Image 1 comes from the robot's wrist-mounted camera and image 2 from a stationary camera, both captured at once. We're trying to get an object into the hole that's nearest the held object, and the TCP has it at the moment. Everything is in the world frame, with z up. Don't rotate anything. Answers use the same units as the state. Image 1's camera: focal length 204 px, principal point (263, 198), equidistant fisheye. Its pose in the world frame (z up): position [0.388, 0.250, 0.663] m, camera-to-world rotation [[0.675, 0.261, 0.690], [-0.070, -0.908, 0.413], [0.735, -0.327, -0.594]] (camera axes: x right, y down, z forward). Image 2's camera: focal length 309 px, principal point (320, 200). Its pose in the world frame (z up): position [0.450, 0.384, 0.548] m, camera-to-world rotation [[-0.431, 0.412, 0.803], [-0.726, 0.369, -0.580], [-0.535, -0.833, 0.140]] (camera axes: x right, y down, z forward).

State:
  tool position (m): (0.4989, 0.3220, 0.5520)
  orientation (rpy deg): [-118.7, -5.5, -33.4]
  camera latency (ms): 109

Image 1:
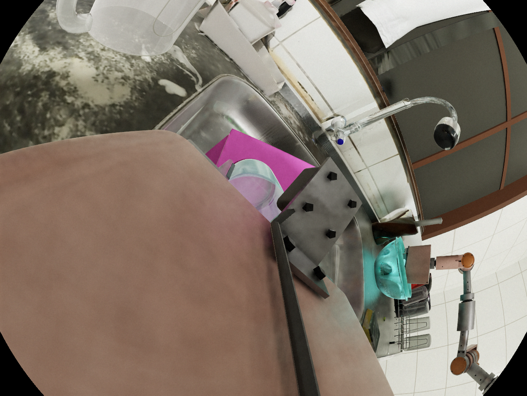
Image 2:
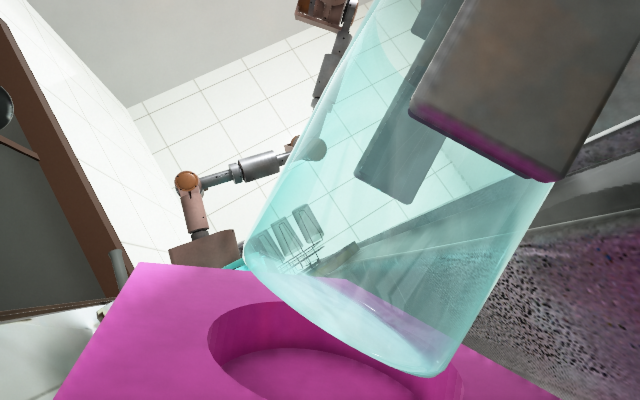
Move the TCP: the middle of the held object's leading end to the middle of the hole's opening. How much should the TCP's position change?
(0.0060, 0.0021, -0.0074)
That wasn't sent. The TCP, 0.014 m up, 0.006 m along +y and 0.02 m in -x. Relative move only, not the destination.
(-0.0200, 0.0060, 0.0140)
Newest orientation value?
[-118.7, -5.5, -33.4]
